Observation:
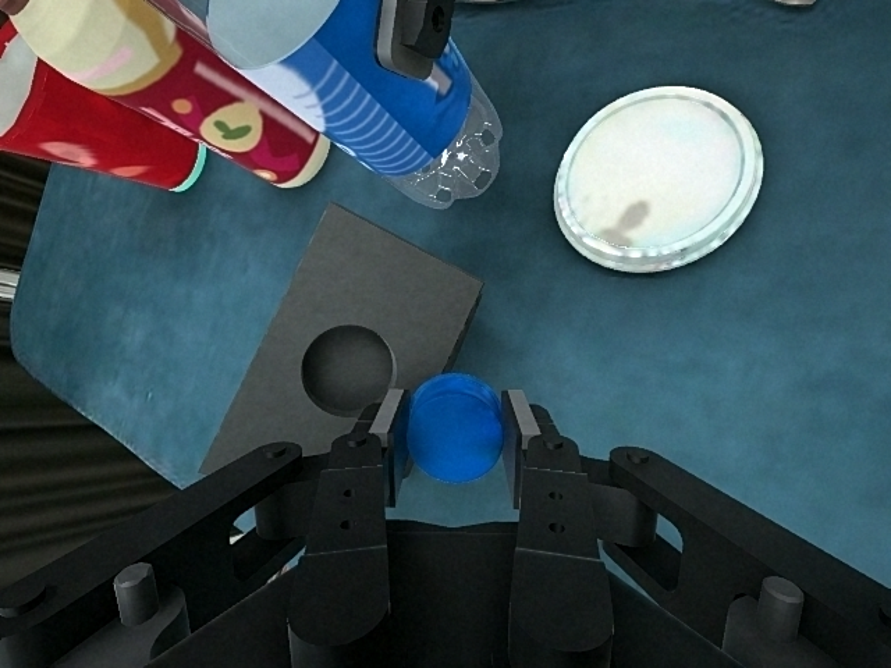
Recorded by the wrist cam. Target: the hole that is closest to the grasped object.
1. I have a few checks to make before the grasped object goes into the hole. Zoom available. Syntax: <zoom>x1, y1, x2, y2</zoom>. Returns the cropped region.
<zoom>220, 130, 670, 580</zoom>
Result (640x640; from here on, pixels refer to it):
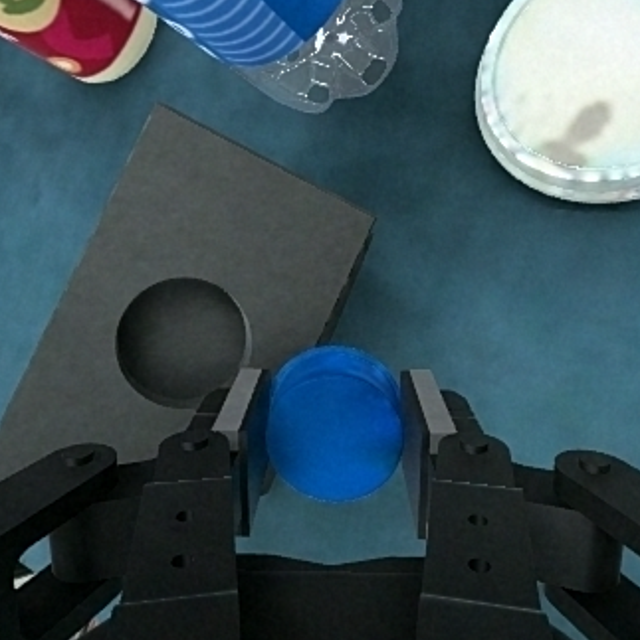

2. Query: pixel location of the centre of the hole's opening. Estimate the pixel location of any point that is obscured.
[185, 343]

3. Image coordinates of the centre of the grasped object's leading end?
[335, 408]

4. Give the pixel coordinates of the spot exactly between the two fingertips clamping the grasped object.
[334, 417]

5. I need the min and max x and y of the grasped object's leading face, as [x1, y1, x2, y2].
[268, 344, 402, 468]

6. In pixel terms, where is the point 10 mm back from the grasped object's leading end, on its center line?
[335, 426]

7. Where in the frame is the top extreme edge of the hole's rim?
[184, 276]

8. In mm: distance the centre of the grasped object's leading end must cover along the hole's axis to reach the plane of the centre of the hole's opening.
Unclear when looking along the axis: probably 9 to 27 mm. A side view would settle it.

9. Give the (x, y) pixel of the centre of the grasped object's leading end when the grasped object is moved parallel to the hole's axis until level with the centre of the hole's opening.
[314, 389]

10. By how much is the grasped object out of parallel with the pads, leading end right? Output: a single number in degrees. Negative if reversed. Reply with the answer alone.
0

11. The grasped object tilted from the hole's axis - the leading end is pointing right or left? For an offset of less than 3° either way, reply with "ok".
Right

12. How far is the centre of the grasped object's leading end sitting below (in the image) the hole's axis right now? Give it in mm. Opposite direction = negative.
14.0

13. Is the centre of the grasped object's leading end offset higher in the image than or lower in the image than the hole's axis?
Lower

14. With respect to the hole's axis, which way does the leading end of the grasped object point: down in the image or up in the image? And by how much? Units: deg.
9° up

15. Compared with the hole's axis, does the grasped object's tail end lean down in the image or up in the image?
Down

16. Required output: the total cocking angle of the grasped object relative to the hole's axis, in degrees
18
